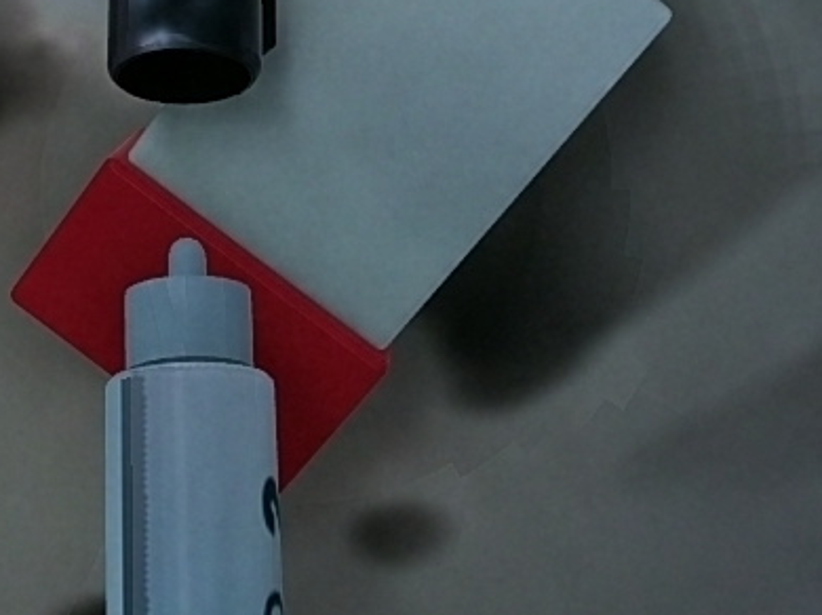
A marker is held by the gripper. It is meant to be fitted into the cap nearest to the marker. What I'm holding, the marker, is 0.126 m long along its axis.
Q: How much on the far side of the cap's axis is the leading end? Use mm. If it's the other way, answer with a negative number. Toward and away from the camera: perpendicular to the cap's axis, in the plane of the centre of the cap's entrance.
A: -1.8
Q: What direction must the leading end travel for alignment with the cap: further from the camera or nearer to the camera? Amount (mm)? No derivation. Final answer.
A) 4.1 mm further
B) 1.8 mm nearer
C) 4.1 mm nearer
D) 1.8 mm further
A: D
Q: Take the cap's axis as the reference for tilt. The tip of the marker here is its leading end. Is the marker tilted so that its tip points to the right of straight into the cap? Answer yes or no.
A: no
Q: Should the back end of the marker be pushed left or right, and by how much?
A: Left, 2°
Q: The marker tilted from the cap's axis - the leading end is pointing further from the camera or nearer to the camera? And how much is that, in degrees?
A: 1° further
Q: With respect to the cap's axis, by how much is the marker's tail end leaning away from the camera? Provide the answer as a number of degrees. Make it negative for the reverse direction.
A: -1
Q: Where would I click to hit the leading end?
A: (186, 238)
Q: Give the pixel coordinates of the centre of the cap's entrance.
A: (184, 78)
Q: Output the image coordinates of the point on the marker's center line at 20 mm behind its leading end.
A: (191, 455)
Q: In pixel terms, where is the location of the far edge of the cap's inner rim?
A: (184, 103)
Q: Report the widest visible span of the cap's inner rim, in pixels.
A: 132
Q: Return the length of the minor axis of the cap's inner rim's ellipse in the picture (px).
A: 53
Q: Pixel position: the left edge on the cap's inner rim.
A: (117, 78)
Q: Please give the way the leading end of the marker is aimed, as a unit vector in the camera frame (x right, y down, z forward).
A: [-0.02, -0.96, 0.29]
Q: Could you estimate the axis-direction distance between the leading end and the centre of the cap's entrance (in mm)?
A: 16.6
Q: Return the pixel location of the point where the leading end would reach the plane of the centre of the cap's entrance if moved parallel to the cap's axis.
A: (187, 70)
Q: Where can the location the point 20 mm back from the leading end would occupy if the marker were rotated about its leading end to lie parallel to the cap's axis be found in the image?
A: (185, 456)
